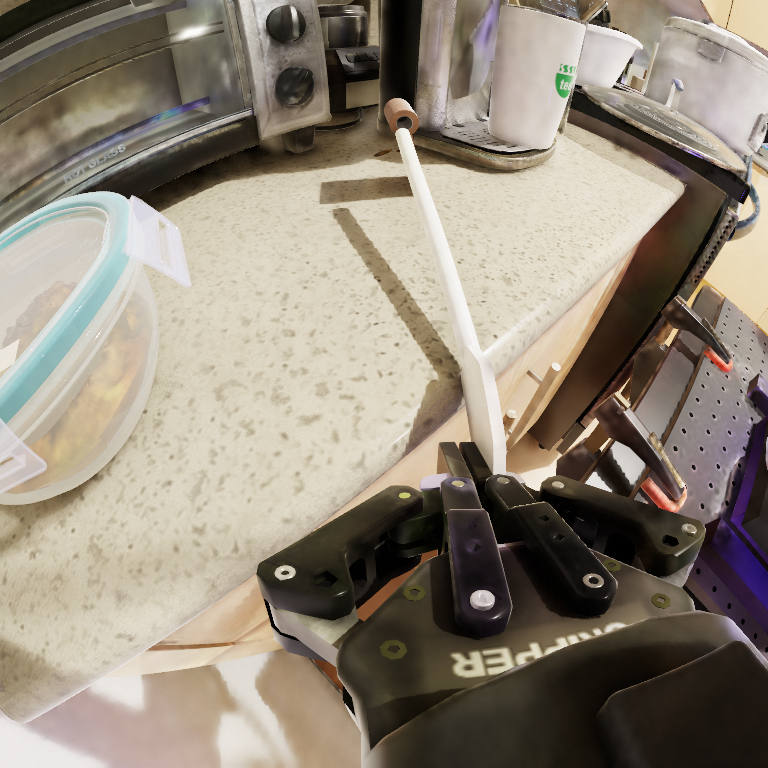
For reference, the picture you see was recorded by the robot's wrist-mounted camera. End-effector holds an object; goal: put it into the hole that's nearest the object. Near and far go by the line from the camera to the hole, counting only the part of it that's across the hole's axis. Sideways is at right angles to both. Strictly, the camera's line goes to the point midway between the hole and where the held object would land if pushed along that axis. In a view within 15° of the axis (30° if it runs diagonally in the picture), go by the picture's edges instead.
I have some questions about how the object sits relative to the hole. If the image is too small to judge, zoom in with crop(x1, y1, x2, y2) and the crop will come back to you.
crop(350, 80, 450, 180)
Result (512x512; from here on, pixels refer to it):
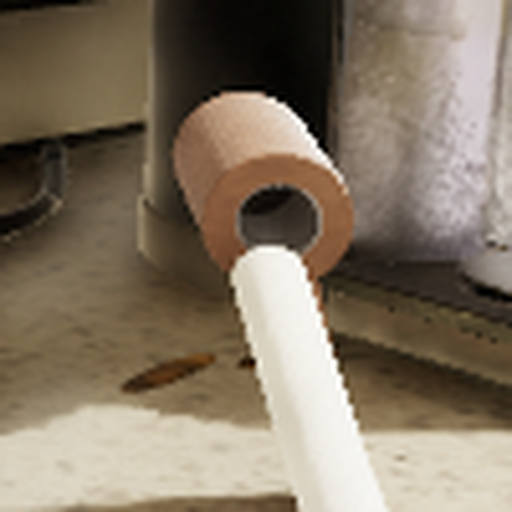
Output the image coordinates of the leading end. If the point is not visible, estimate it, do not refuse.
[266, 269]
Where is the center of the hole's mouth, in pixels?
[279, 222]
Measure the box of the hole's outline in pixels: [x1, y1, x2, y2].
[239, 186, 319, 257]
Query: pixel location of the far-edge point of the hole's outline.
[295, 254]
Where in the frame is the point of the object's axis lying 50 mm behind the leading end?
[326, 491]
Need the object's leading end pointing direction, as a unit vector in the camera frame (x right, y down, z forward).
[-0.12, -0.94, 0.31]
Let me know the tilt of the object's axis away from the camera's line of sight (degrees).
36°
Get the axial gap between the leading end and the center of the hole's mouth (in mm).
10.0 mm
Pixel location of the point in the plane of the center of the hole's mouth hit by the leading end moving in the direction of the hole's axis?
[256, 249]
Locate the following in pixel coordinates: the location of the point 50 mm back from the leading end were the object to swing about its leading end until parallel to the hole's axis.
[325, 394]
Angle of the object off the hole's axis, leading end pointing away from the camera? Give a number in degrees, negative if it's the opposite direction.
-15
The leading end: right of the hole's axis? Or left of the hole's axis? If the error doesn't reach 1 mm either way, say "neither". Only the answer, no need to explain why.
left
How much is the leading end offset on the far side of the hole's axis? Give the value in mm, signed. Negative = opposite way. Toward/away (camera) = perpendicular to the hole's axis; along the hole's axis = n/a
2.5
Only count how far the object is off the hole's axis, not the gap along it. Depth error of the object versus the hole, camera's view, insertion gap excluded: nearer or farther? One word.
farther
